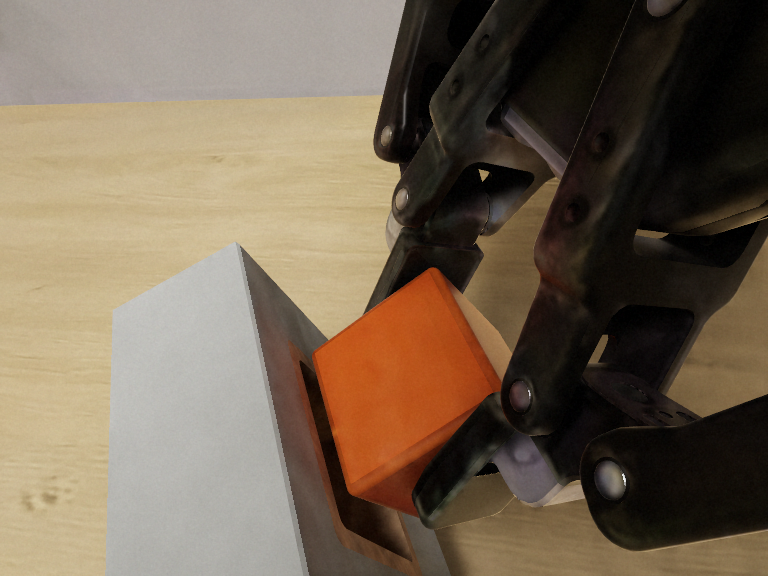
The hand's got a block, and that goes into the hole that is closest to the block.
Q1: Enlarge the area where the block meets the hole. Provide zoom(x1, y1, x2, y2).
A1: zoom(200, 156, 620, 576)
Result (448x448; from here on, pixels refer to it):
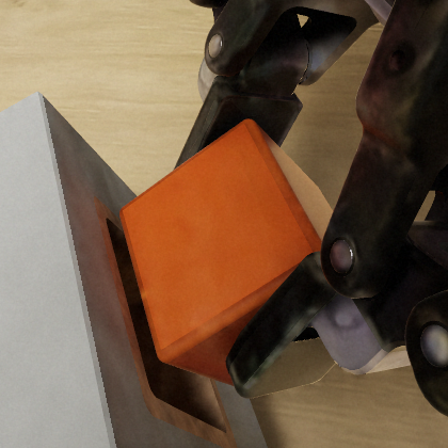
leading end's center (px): (183, 303)
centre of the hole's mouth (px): (167, 326)
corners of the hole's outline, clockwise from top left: (104, 214), (177, 282), (228, 435), (151, 395)
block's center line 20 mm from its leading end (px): (251, 259)
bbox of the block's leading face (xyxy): [113, 208, 251, 396]
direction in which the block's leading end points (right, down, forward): [-0.79, 0.57, 0.23]
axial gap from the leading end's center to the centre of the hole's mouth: 5.6 mm
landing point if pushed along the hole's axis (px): (162, 313)

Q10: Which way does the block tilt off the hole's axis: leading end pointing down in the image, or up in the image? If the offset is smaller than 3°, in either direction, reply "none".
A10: down

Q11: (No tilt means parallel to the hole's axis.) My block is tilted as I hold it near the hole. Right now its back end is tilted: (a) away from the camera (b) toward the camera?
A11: b

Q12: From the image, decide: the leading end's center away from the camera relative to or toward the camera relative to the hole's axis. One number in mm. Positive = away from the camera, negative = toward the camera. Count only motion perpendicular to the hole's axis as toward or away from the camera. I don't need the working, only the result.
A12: 0.9

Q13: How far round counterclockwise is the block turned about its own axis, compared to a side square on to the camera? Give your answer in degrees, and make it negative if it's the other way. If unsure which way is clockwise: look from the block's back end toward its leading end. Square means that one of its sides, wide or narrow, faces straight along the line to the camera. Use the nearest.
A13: -30
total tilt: 11°
